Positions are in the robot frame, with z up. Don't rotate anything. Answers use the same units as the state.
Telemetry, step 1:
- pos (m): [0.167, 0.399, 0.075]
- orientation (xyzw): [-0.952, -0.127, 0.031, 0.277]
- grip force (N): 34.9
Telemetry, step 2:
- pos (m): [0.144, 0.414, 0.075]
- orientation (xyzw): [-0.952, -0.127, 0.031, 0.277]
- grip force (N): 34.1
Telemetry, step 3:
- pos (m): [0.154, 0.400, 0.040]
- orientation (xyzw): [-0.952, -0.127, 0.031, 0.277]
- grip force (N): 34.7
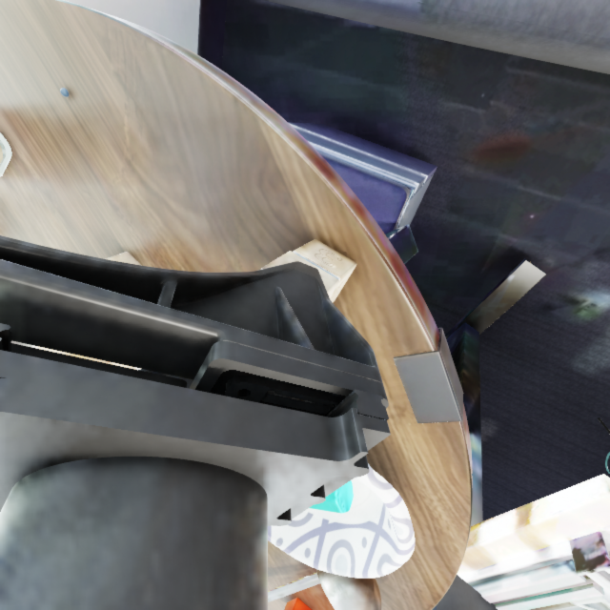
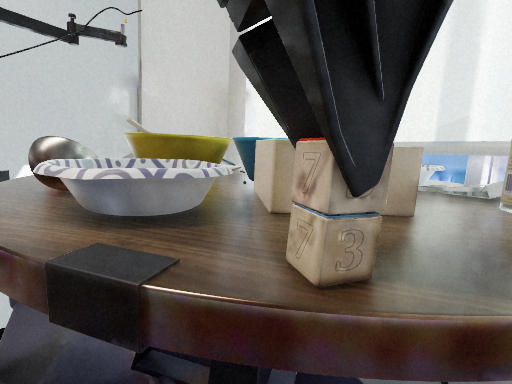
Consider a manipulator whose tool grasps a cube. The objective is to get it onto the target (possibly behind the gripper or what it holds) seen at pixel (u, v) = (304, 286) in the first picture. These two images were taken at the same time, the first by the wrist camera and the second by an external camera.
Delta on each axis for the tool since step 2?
[0.010, -0.014, -0.035]
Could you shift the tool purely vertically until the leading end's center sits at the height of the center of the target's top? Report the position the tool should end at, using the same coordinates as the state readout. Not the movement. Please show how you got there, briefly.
Now at [0.154, 0.400, 0.040]
Move by [0.000, 0.000, -0.001]
x: 0.154 + 0.000 = 0.154
y: 0.400 + 0.000 = 0.400
z: 0.040 - 0.001 = 0.039
=> [0.154, 0.400, 0.039]
